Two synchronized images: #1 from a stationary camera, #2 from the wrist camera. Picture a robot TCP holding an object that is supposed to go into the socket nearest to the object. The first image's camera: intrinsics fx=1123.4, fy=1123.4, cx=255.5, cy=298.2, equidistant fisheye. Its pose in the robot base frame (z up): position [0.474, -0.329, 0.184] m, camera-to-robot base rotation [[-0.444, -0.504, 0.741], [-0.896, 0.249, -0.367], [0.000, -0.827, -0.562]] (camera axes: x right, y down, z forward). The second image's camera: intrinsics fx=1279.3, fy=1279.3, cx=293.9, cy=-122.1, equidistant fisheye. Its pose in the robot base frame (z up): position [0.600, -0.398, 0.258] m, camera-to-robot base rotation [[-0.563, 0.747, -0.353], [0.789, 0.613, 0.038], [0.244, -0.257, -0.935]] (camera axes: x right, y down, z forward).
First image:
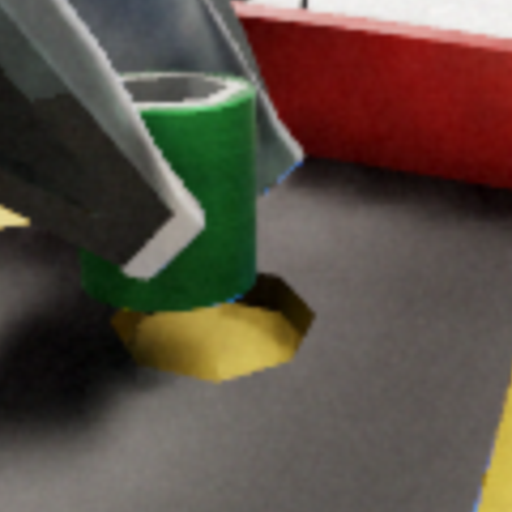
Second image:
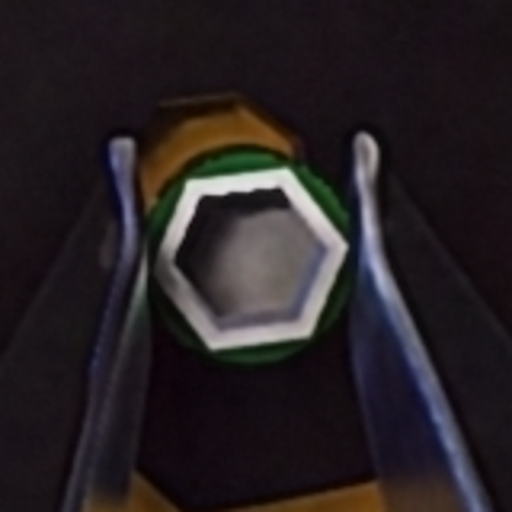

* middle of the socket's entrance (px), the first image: (213,318)
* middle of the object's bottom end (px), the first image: (168,278)
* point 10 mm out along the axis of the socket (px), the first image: (211,250)
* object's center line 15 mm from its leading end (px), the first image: (164,162)
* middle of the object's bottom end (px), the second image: (240,235)
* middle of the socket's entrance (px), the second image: (214,193)
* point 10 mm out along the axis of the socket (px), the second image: (229,192)
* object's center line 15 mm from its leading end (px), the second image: (245,249)
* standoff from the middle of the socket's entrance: 5.7 mm
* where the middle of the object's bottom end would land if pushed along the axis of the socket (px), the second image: (230,234)
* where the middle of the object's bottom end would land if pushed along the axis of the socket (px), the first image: (170,315)

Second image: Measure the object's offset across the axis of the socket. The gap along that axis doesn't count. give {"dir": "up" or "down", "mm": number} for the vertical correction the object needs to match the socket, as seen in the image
{"dir": "up", "mm": 5.1}

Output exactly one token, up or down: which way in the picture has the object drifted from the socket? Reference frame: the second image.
down

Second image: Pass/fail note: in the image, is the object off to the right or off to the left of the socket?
Off to the right

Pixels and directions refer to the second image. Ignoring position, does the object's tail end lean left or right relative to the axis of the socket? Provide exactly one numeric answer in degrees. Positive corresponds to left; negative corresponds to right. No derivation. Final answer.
9

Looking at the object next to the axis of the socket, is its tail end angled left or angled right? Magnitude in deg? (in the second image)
9° left

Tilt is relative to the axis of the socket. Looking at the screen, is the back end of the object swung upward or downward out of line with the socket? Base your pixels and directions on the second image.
downward
